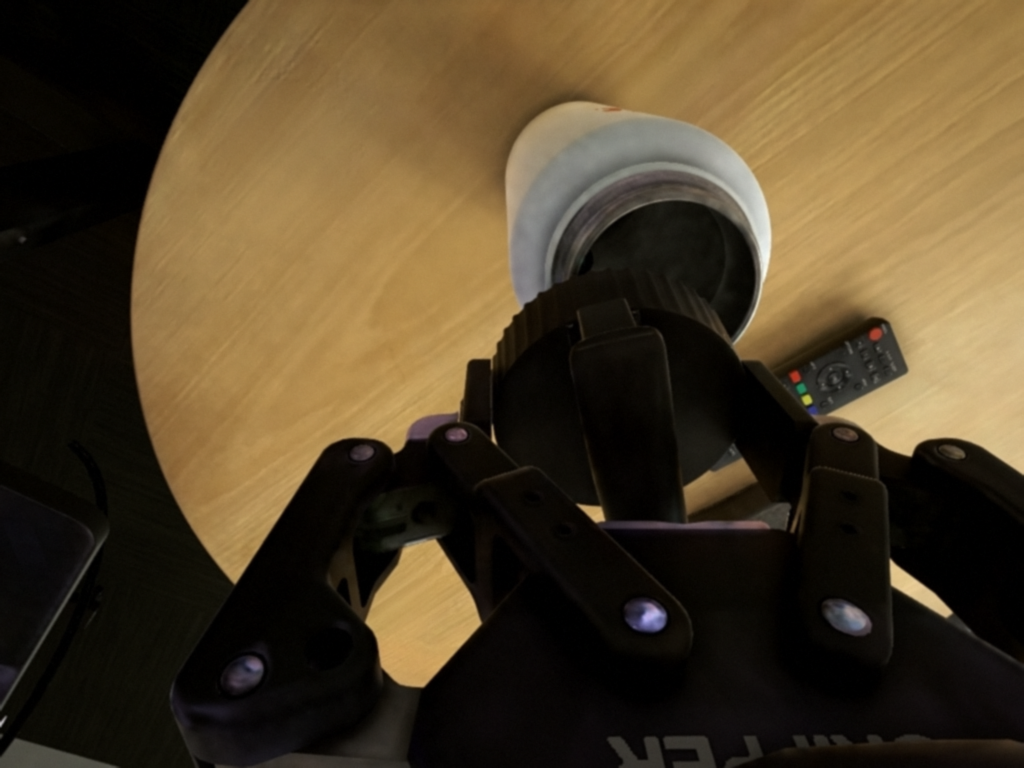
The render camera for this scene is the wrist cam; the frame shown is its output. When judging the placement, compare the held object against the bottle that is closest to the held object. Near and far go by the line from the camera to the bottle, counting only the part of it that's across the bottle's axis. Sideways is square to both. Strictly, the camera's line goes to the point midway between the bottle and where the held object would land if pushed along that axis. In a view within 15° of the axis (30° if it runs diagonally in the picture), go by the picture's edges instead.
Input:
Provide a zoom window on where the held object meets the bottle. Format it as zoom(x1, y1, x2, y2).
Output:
zoom(430, 70, 890, 530)
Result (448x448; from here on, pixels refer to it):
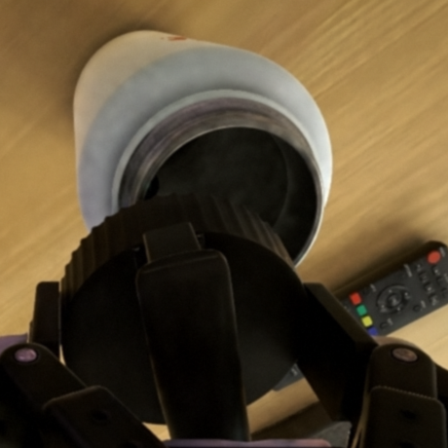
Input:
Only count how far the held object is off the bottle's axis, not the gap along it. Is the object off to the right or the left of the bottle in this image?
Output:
The left
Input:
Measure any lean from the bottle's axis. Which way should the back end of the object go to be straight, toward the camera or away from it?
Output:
Toward the camera, by 8°.
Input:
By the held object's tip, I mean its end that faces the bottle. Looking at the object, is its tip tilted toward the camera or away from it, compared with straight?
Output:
toward
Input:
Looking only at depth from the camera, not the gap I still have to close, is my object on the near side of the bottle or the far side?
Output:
It's on the far side.
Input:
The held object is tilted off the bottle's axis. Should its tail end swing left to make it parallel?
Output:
No
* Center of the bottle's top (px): (228, 217)
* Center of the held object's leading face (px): (173, 296)
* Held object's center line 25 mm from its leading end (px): (187, 350)
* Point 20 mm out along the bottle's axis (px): (247, 241)
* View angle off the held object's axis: 37 degrees
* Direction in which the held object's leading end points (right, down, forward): [-0.02, -0.59, 0.80]
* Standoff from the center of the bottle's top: 10.4 mm
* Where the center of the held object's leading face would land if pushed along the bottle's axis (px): (167, 282)
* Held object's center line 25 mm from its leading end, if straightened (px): (188, 338)
